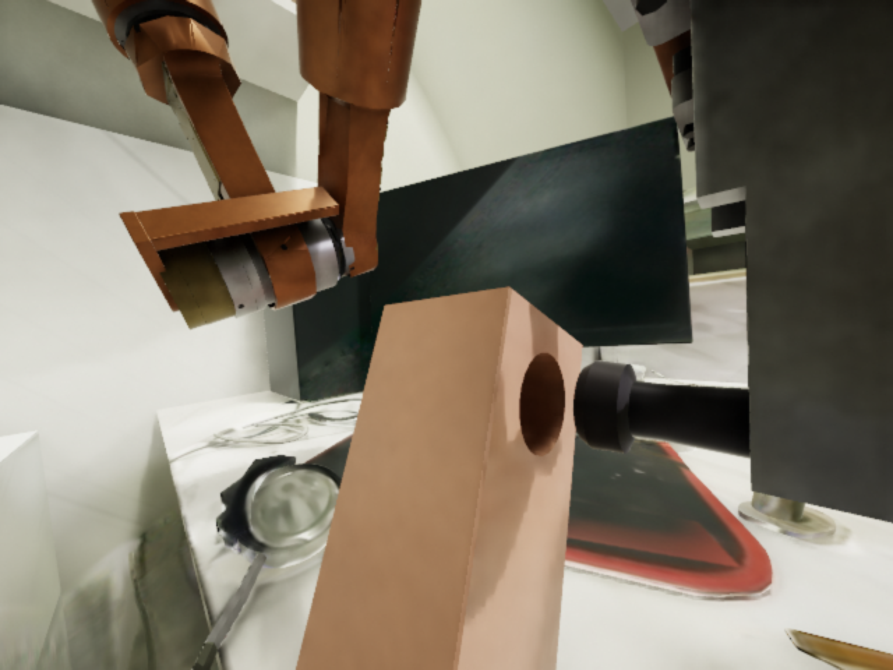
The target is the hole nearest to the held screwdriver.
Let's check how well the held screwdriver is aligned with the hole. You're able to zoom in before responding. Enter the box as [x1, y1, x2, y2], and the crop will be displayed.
[520, 220, 820, 520]
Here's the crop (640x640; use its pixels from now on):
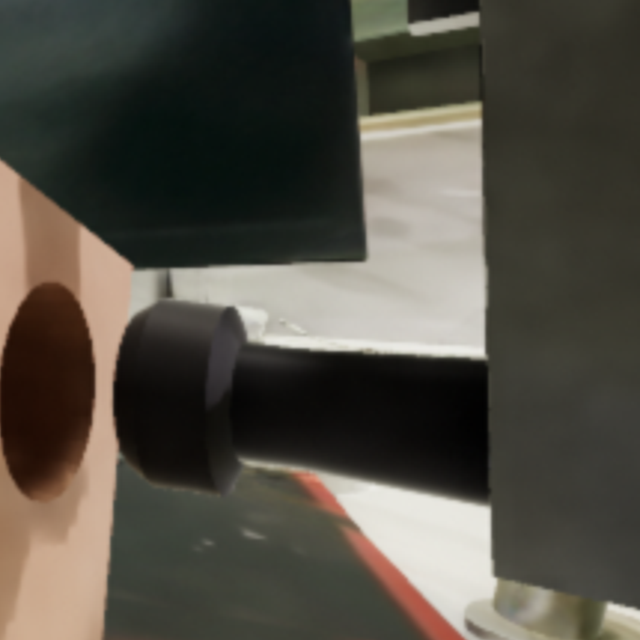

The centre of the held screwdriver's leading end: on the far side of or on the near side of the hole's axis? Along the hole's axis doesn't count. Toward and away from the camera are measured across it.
Far side

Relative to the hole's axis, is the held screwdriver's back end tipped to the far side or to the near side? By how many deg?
Far side, 1°

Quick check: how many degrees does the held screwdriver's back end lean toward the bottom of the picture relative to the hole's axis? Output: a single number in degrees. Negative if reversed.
1
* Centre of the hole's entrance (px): [52, 390]
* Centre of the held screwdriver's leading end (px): [140, 388]
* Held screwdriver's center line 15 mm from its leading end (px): [314, 410]
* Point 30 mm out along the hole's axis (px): [404, 431]
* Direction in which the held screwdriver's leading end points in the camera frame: [-0.75, 0.01, 0.66]

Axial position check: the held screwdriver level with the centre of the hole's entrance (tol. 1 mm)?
No
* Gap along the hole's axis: 9 mm
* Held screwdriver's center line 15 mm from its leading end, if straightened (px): [314, 406]
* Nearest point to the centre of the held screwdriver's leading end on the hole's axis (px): [132, 399]
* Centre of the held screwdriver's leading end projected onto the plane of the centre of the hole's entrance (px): [61, 379]
